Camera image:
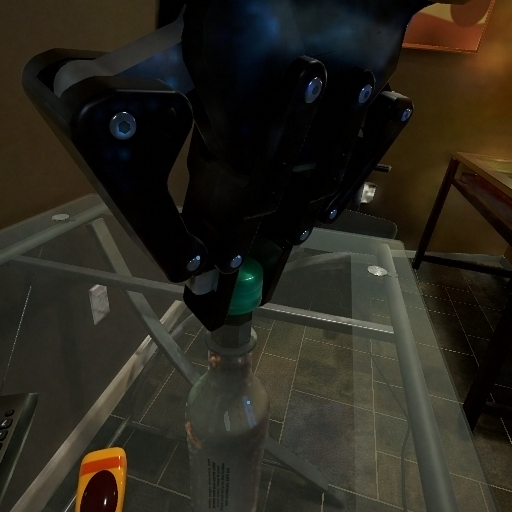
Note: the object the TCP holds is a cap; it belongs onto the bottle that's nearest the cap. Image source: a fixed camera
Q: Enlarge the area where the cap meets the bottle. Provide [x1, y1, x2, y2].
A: [170, 260, 270, 360]
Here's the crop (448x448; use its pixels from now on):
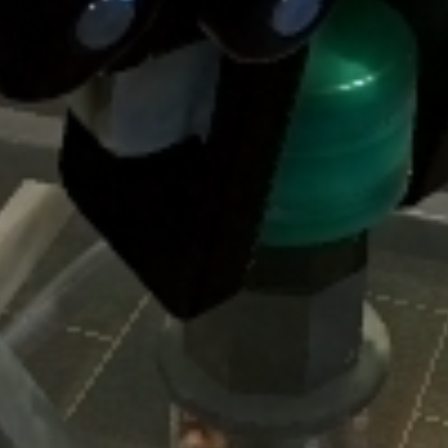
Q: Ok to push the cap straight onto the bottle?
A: Not yet. Shift the cap 1.7 mm to the far side. Then guide it straight on.
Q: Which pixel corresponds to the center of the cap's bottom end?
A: (285,171)
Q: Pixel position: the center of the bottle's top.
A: (278,236)
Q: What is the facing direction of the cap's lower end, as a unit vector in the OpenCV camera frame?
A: [-0.07, 0.88, 0.46]
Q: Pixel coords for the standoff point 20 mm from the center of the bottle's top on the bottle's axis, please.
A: (286,77)
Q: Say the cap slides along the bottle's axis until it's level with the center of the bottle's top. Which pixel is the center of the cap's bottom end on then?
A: (281,246)
